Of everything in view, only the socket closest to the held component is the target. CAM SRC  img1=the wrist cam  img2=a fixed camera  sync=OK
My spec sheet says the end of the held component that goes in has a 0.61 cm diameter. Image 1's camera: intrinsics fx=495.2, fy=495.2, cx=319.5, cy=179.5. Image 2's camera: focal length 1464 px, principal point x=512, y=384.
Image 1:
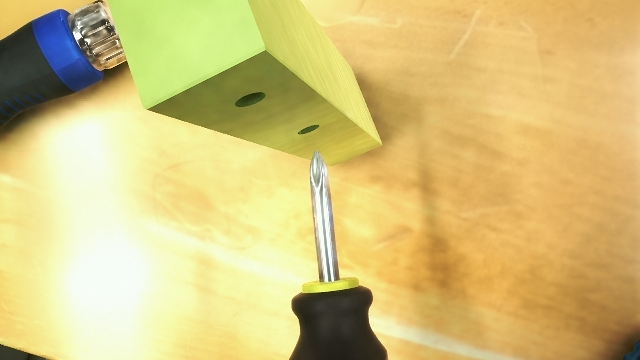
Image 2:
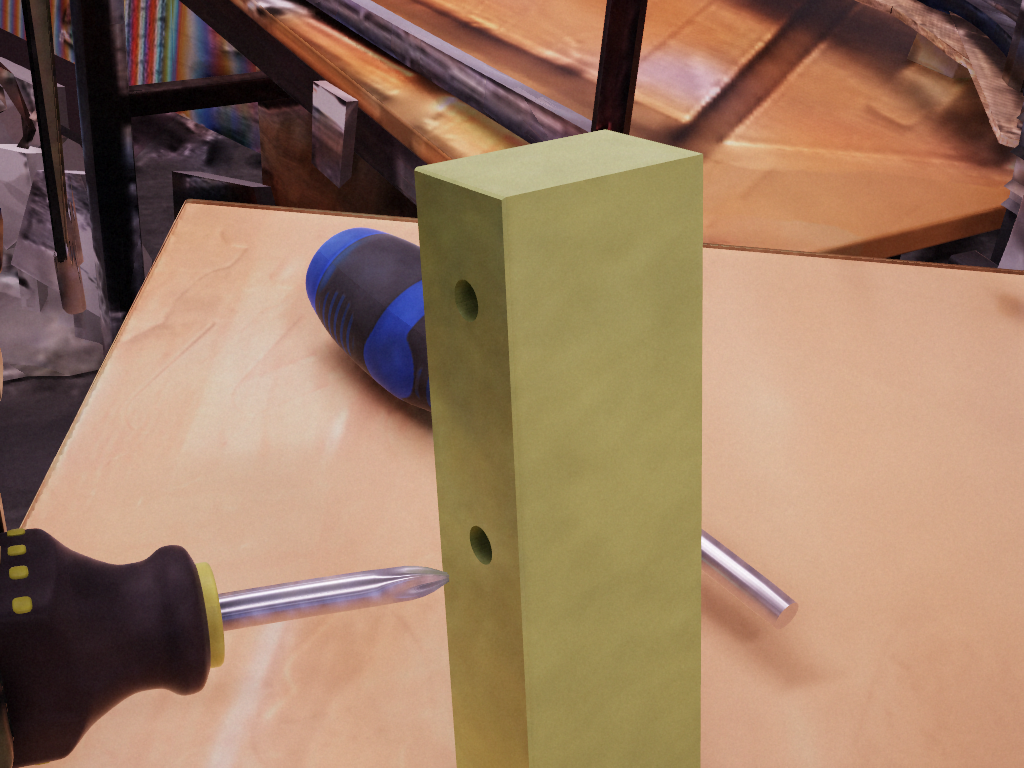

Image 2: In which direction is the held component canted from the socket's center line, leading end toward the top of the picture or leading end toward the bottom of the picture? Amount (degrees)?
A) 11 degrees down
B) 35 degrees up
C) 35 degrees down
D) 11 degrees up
A
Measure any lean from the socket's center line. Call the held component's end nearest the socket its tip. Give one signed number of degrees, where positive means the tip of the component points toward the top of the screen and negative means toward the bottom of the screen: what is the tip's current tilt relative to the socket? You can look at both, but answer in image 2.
-11
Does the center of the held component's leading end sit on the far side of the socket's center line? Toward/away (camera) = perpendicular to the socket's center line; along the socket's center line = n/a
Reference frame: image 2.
Yes
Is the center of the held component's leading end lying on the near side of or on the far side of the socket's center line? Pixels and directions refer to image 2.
Far side
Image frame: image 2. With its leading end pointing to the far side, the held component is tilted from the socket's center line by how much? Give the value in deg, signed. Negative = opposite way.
-11
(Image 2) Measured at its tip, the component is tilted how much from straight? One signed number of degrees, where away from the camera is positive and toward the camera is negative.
-11°
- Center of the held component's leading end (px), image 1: x=316, y=151
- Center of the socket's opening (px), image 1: x=308, y=129
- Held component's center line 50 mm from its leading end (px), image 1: x=332, y=319
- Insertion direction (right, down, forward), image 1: [-0.35, -0.92, 0.14]
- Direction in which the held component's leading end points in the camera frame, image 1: [-0.10, -0.99, 0.14]
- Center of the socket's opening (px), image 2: x=480, y=545
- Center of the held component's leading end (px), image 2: x=448, y=576
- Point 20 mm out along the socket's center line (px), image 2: x=377, y=582
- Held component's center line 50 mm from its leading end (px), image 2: x=144, y=624
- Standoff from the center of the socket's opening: 6.1 mm
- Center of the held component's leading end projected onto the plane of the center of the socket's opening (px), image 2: x=478, y=565
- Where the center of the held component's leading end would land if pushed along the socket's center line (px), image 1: x=309, y=133
